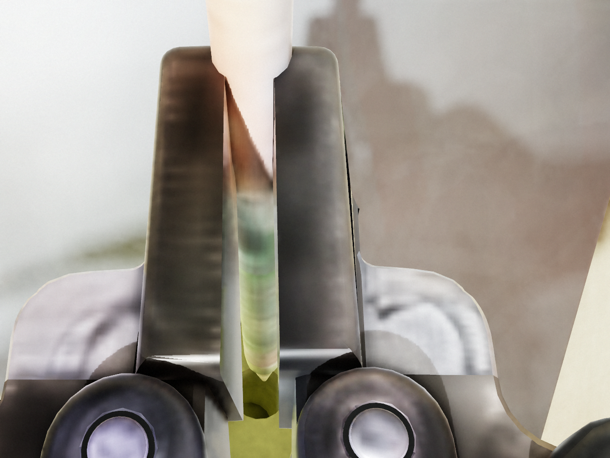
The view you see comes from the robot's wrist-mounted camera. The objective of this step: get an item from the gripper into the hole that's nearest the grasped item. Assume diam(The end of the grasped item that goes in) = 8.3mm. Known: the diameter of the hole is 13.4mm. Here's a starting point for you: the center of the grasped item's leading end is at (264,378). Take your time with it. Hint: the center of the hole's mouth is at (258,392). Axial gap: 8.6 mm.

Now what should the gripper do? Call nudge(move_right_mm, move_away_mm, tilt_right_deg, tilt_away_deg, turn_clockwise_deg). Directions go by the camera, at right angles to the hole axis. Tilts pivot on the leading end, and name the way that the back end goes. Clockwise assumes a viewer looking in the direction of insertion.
nudge(-0.2, -0.7, 6, 3, 0)
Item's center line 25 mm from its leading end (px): (262,341)
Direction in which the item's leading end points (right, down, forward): [-0.04, 0.50, 0.86]
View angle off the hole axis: 19°
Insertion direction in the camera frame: [-0.16, 0.51, 0.85]
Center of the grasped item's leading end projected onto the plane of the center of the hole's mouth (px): (260,389)
